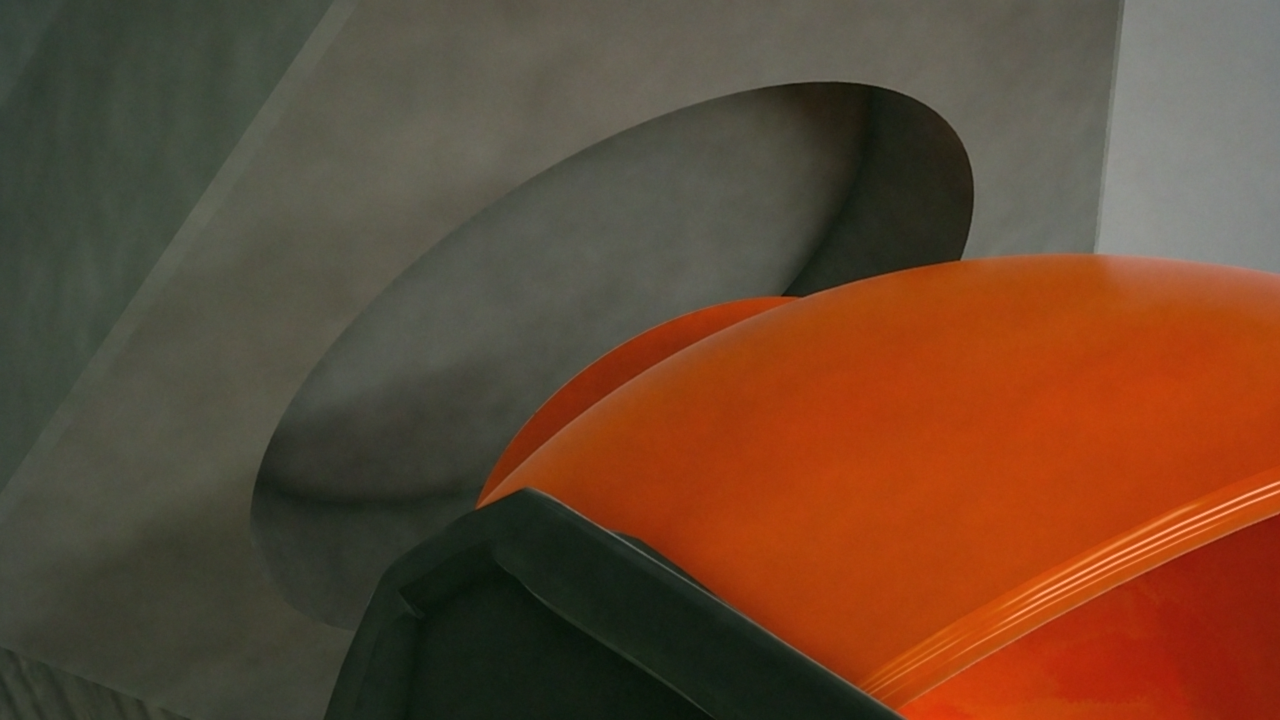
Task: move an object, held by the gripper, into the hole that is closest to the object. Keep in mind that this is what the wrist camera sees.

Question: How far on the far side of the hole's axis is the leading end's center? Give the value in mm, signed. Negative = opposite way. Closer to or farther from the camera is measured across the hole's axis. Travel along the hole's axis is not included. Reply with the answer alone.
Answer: -6.0

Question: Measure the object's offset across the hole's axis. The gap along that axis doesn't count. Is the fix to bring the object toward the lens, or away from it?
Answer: Away from the lens, 6.0 mm.

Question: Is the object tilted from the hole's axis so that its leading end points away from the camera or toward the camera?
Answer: away

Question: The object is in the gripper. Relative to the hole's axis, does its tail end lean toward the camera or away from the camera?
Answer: toward

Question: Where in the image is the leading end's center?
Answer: (693, 487)

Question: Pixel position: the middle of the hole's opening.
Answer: (639, 398)

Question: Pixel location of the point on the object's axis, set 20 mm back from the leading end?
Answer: (790, 637)

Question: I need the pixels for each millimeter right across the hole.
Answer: 9.2

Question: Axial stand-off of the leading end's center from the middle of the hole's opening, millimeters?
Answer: 14.8 mm

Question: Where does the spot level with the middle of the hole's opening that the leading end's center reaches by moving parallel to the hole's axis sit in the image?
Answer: (622, 377)

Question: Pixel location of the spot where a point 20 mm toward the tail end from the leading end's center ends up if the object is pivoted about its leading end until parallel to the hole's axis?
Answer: (800, 655)
